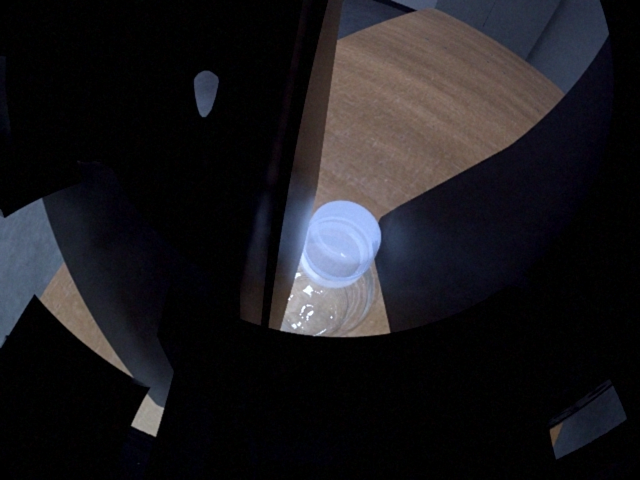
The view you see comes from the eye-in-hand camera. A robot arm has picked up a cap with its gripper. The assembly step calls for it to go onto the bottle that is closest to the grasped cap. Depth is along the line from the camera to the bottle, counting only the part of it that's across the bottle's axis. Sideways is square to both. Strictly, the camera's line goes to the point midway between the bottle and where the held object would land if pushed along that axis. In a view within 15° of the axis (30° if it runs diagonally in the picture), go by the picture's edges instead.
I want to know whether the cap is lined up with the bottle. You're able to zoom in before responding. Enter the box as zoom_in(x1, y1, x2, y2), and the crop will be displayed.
zoom_in(250, 200, 400, 350)
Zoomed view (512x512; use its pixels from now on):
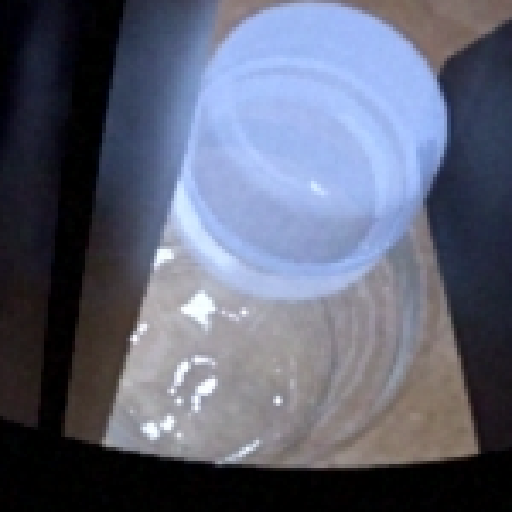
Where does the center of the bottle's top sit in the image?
(286, 180)
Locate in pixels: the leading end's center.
(301, 160)
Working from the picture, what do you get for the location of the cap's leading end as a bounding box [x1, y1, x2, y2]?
[178, 56, 418, 278]
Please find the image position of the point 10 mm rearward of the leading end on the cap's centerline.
(323, 117)
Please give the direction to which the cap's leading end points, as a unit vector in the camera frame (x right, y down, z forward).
[-0.17, 0.47, 0.87]
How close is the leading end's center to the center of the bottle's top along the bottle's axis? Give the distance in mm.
7.9 mm
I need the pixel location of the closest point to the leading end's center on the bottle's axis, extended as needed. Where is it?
(297, 156)
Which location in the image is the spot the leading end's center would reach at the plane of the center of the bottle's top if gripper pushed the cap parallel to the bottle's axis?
(290, 185)
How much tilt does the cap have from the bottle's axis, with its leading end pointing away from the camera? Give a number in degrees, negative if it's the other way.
-6
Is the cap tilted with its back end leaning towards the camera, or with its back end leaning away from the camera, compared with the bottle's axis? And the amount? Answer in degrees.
Away, 6 degrees
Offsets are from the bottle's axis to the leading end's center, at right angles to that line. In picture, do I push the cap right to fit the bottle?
No
